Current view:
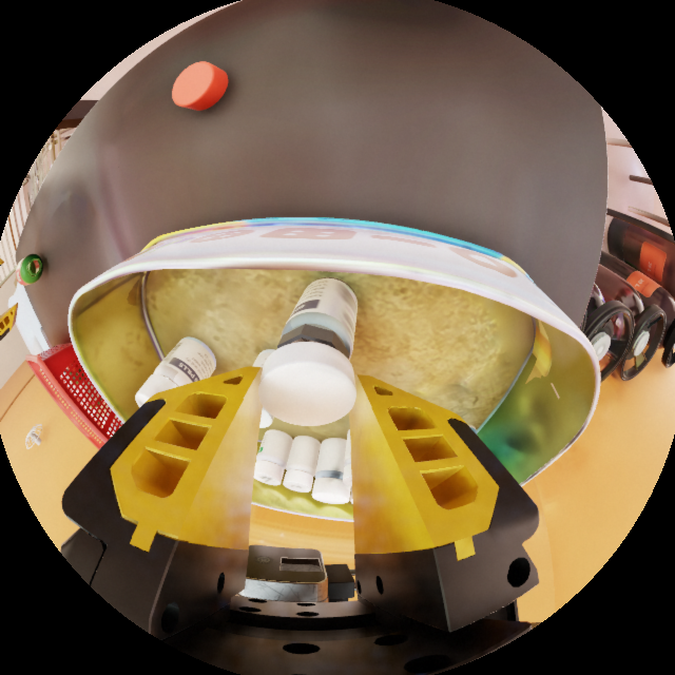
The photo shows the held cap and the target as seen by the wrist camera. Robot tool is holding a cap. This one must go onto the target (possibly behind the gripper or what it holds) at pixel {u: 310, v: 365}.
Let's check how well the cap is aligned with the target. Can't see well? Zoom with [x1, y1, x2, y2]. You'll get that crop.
[220, 290, 380, 450]
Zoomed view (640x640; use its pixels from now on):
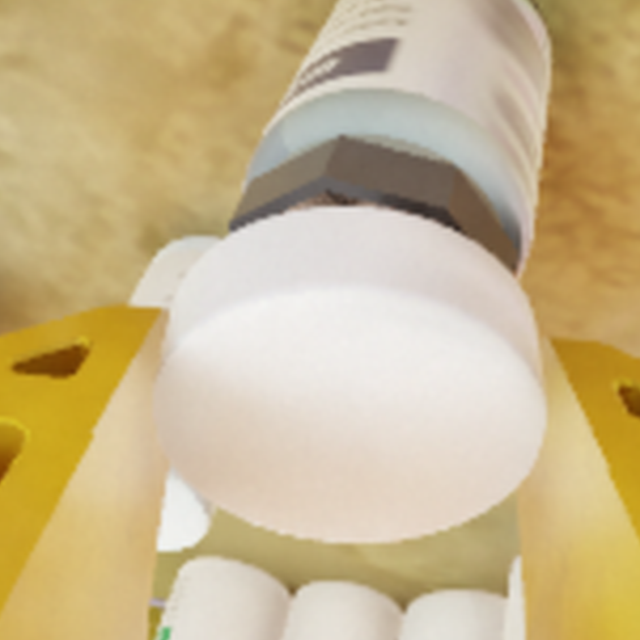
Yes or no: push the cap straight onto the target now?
No. Swing the cap's back end 10° left, pivoting on its leading end. Move the cap 0.5 mm left and 2.1 mm to the near side. Then push it straight on.
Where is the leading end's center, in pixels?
(352, 348)
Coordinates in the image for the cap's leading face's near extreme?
(395, 207)
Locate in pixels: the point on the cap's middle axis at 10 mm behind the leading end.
(348, 433)
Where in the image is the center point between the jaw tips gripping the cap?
(351, 366)
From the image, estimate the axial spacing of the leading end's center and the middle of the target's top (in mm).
3.9
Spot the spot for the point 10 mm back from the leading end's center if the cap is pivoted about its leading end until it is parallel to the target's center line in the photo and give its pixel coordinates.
(327, 431)
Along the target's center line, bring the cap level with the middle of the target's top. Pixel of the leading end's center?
(360, 319)
